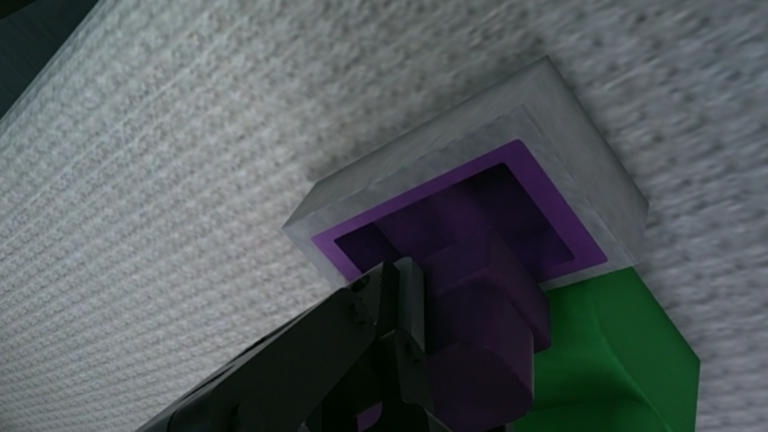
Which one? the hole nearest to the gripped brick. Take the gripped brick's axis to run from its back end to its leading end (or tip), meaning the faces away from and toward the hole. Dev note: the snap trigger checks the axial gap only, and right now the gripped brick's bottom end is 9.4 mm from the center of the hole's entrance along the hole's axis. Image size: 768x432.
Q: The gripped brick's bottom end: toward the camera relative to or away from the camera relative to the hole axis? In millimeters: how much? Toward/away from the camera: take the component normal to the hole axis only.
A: away, 15.4 mm
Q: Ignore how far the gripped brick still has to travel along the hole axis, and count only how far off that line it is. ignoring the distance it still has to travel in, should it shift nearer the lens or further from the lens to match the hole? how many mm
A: nearer the lens, 15.4 mm
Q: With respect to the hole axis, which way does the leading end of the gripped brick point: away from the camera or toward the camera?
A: away
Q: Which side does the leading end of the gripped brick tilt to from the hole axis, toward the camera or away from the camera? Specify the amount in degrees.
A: away, 9.8 degrees
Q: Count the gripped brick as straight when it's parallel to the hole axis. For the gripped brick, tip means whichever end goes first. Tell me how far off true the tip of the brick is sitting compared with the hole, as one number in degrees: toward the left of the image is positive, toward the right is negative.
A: 9.9°
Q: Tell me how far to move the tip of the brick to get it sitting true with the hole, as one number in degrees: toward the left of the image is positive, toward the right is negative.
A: -9.9°
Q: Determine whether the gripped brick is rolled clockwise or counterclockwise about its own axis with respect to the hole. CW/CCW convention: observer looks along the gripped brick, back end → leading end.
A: clockwise
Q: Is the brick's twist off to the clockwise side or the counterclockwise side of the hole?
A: clockwise
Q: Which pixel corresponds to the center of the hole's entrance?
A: (444, 248)
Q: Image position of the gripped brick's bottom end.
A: (429, 307)
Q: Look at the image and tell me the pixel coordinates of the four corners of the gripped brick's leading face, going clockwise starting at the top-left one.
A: (317, 312), (490, 224), (551, 302), (379, 376)
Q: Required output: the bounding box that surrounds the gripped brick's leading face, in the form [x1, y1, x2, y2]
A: [317, 224, 551, 376]
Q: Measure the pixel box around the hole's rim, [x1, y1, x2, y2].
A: [332, 161, 576, 315]
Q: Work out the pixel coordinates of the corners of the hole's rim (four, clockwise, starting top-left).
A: (332, 239), (503, 161), (576, 259), (399, 315)
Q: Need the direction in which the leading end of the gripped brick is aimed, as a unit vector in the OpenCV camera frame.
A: [0.17, -0.55, 0.82]
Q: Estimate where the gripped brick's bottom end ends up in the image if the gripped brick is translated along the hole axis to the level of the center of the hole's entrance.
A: (439, 286)
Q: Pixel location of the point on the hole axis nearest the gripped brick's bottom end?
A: (434, 270)
